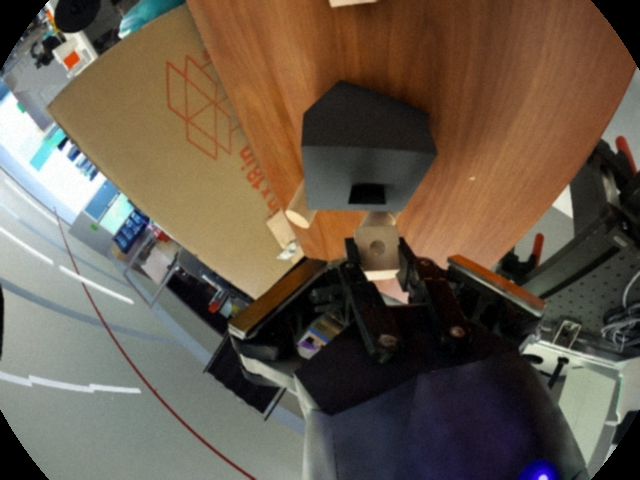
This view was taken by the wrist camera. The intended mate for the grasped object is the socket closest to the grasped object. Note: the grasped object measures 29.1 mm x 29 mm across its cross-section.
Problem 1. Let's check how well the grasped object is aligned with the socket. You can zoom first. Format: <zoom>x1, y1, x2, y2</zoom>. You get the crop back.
<zoom>300, 170, 450, 320</zoom>
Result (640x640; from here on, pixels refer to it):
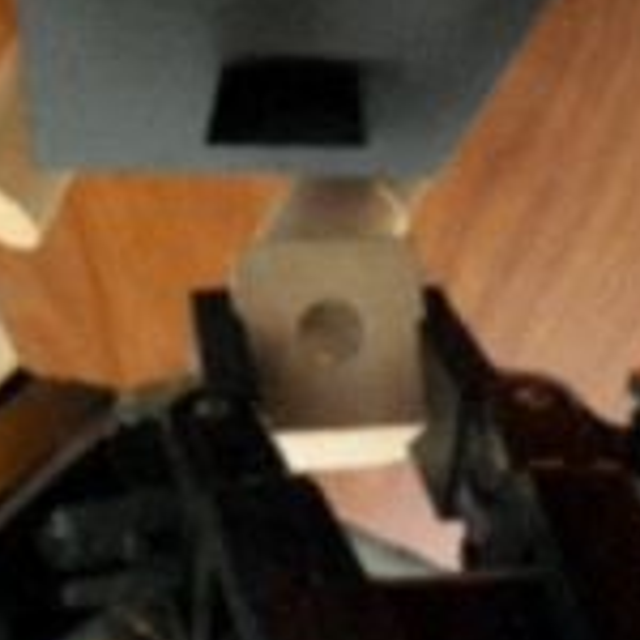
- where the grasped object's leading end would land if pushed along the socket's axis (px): [302, 106]
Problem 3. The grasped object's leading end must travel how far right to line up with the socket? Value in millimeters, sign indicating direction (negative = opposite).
-0.3
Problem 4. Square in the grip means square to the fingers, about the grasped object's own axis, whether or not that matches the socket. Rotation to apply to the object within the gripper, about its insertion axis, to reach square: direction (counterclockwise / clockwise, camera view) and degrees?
clockwise, 5°
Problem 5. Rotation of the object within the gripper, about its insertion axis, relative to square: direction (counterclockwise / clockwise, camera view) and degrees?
counterclockwise, 5°
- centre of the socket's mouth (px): [300, 105]
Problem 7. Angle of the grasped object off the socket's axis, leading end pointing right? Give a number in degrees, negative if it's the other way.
0
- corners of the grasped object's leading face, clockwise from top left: [230, 240], [416, 232], [390, 297], [229, 304]
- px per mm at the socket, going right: 5.6
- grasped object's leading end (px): [316, 271]
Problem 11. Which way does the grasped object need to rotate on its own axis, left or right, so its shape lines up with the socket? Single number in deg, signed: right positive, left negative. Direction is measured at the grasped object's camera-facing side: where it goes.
7
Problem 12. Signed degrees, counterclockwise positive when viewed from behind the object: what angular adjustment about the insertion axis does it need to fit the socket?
-7
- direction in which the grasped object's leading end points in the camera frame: [0.00, -0.94, 0.35]
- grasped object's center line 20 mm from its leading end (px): [325, 388]
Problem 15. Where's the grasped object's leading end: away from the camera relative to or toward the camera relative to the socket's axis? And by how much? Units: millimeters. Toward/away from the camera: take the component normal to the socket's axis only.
away, 0.5 mm
